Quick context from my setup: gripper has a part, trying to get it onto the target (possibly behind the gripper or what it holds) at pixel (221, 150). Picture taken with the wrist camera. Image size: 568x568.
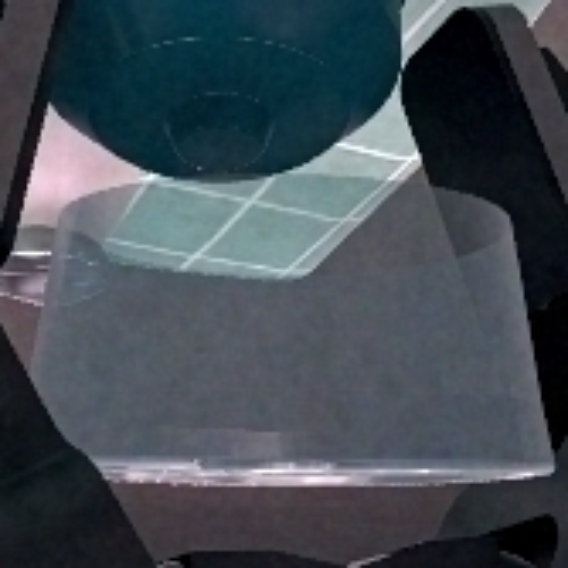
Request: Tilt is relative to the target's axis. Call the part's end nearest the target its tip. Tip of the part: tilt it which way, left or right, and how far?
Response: 3.6° to the left

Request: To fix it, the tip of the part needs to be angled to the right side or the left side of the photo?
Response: It needs to be angled to the left side.

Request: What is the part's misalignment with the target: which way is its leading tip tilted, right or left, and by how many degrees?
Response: Right, 3.6 degrees

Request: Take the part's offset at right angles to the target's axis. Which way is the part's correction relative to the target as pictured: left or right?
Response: Left

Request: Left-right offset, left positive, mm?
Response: -6.4 mm

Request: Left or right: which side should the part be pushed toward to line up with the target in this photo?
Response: left

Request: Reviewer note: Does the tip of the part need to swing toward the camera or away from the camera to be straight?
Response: The tip needs to swing 14.7° away from the camera.
